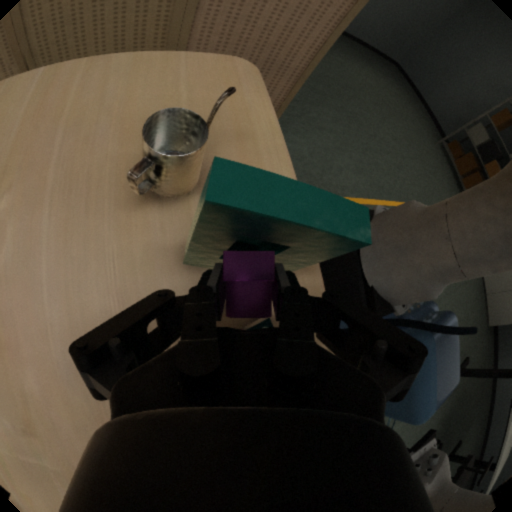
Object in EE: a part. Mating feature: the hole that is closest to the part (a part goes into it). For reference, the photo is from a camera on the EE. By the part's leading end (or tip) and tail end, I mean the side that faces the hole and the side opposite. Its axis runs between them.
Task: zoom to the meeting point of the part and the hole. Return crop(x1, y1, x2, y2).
crop(190, 180, 350, 340)
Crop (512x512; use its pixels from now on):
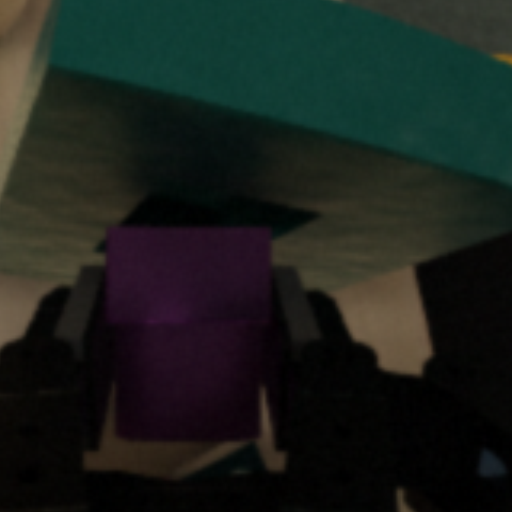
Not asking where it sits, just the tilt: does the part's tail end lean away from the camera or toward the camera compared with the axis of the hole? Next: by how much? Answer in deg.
Away, 5 deg
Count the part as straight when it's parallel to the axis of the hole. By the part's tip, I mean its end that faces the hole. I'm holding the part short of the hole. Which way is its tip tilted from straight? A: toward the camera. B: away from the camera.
A
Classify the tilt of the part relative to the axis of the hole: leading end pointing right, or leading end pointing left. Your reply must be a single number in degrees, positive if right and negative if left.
-6
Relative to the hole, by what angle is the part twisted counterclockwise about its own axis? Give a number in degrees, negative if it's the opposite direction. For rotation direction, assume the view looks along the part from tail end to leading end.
19
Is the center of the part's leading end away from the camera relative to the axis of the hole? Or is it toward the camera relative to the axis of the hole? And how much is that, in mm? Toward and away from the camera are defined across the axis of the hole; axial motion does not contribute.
Unclear from this view: probably between 18.0 mm toward and 6.0 mm toward. I'd look again from closer, or from another side.
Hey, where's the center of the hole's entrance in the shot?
(191, 235)
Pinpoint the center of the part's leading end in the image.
(188, 253)
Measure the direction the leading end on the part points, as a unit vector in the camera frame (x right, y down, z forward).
[0.00, -0.99, 0.17]
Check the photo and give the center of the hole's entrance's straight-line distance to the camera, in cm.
18.5 cm
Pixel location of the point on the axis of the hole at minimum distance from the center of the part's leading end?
(188, 266)
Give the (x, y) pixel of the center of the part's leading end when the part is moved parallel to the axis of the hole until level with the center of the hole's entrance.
(192, 220)
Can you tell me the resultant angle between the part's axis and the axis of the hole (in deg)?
8 deg
